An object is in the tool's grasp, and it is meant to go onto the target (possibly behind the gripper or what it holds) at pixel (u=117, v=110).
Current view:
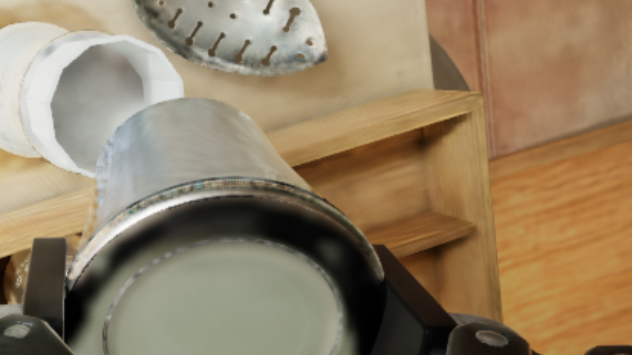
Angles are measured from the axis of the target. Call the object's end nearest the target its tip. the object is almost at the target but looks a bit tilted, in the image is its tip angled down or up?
its tip is angled up.

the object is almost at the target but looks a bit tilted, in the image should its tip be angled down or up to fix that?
its tip should be angled down.

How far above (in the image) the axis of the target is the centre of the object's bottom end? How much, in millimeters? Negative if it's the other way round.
-11.9

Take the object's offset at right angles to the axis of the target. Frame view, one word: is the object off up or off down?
down

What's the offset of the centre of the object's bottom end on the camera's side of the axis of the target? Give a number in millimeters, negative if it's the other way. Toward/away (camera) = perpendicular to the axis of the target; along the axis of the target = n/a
-16.8

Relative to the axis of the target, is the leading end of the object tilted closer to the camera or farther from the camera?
farther
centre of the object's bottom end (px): (183, 181)
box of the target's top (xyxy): [46, 35, 185, 182]
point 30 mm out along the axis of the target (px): (149, 118)
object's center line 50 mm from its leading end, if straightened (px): (270, 220)
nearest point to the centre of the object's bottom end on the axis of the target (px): (142, 117)
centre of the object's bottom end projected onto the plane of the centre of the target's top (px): (155, 168)
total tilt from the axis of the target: 23°
